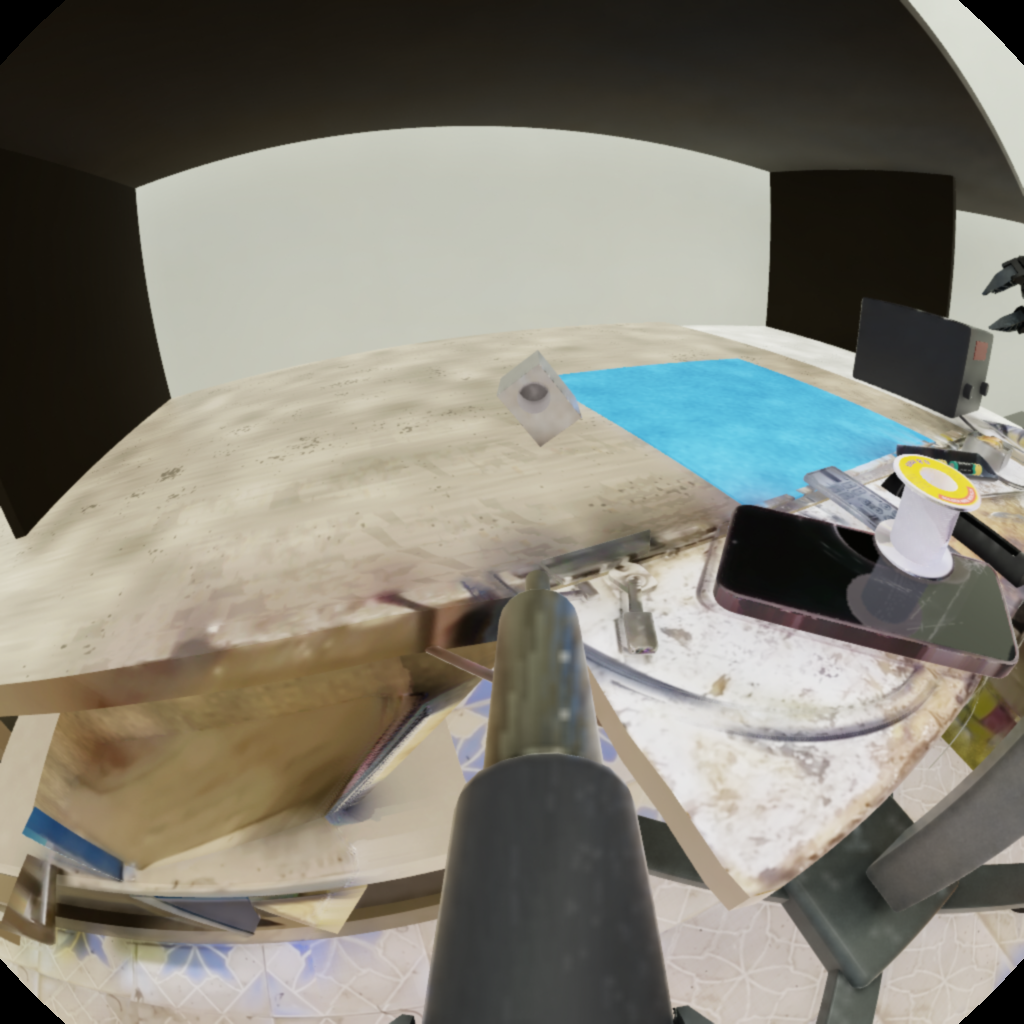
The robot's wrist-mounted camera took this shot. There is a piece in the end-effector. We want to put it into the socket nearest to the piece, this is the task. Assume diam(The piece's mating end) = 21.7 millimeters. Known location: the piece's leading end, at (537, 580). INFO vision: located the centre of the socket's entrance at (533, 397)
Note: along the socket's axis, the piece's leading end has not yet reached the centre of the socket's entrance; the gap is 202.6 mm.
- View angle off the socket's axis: 17°
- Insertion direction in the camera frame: [0.04, -0.51, 0.86]
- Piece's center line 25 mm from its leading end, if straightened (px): (537, 635)
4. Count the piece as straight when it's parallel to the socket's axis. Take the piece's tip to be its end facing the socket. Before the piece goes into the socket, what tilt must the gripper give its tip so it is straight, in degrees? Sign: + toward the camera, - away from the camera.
+13°
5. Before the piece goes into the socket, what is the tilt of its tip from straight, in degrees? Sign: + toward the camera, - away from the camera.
-13°
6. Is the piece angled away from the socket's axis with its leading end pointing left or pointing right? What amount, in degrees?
1° left
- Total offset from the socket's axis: 0 mm
